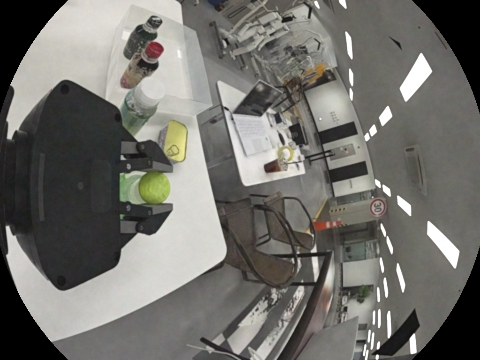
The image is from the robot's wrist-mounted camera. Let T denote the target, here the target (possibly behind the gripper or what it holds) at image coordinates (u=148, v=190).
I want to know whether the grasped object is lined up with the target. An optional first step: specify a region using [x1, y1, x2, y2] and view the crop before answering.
[100, 140, 200, 240]
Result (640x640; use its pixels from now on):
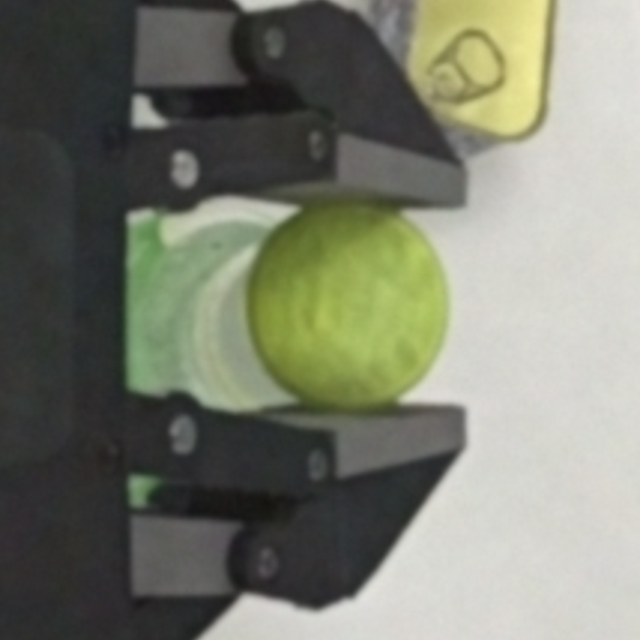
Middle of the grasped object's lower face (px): (340, 306)
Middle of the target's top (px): (313, 321)
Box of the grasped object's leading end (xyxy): [240, 201, 438, 411]
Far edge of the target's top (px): (377, 292)
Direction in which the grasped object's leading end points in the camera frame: [-0.59, 0.06, 0.81]
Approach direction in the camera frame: [-0.79, 0.21, 0.57]
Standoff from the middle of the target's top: 11.8 mm
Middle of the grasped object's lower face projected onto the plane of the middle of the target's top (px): (311, 319)
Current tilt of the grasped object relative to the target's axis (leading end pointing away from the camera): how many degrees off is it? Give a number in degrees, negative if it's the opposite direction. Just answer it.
20
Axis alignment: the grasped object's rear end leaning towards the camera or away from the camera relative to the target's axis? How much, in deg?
20 degrees towards
